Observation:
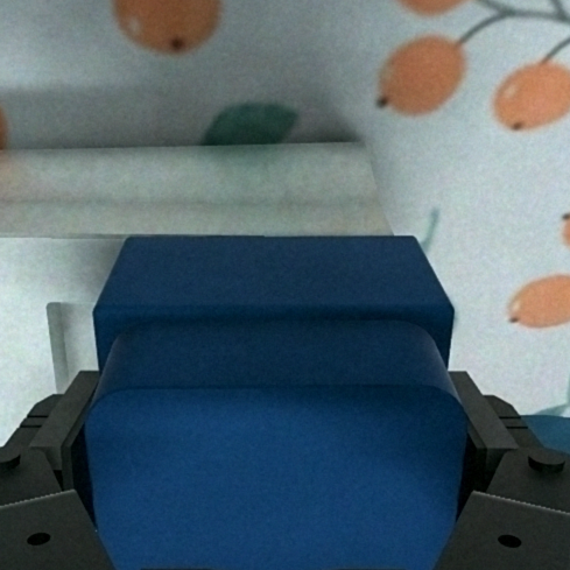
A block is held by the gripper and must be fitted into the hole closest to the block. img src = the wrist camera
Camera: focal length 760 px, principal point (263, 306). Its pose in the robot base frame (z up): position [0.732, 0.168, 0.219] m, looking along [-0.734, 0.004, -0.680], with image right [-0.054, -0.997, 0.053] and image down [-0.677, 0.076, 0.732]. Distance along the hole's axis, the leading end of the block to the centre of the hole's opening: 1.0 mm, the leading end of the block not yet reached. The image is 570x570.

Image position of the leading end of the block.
(270, 361)

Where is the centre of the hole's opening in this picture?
(191, 421)

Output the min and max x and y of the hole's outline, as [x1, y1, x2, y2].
[45, 302, 329, 522]

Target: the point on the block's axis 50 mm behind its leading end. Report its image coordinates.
(274, 503)

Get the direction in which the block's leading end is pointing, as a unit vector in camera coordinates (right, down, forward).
[-0.01, -0.43, 0.90]

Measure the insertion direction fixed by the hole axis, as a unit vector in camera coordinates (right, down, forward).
[-0.01, -0.45, 0.90]

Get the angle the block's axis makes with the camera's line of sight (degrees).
29.5°

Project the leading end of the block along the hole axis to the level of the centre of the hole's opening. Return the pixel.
(270, 359)

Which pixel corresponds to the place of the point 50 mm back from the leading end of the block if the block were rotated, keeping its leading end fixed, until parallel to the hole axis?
(275, 507)

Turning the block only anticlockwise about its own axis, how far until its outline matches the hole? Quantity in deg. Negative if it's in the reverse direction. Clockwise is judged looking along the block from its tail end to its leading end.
-1.0

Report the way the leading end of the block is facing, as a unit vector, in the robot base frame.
[-0.37, -0.02, -0.93]

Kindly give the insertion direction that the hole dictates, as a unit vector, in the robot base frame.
[-0.36, -0.02, -0.93]

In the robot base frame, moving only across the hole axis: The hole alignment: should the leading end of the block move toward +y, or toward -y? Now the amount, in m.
+y, 0.0204 m

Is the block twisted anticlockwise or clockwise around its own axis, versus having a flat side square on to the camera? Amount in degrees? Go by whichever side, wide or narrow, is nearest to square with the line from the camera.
Clockwise, 1.5°

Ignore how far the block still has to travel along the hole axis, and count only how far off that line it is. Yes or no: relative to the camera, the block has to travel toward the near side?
No

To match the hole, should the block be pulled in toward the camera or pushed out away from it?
Pushed out
